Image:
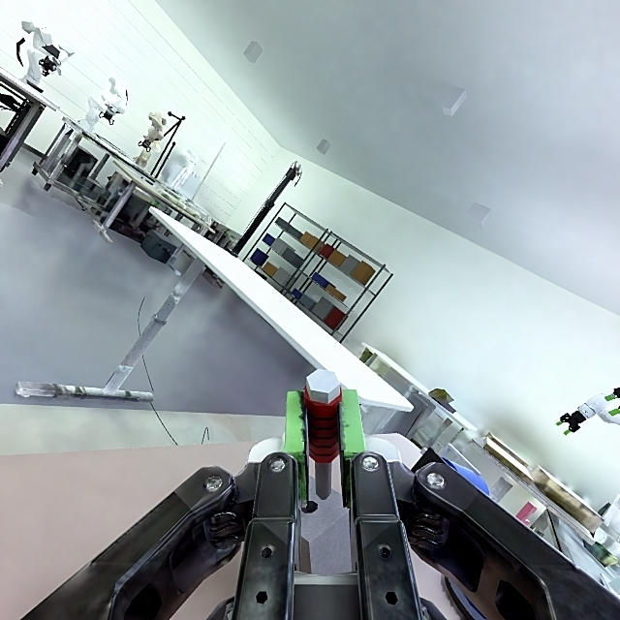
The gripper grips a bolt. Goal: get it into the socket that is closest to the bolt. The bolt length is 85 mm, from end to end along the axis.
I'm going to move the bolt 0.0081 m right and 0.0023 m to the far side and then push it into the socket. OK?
Not yet. That move goes the wrong way. Swing the bolt's tail end 25° to the far side, pivoting on its leading end. Shift the bolt 0.0081 m left and 0.0023 m to the far side. Then guide it straight in.
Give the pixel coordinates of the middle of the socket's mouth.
(308, 506)
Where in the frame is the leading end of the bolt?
(323, 495)
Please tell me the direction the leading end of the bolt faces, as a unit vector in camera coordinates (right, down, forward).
[0.02, 0.82, 0.57]
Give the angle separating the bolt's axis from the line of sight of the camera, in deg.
28°
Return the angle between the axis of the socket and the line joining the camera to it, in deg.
52°
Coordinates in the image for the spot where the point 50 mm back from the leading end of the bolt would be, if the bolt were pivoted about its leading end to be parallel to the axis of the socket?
(316, 405)
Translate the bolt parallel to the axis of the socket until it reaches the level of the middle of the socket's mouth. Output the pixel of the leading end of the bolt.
(324, 508)
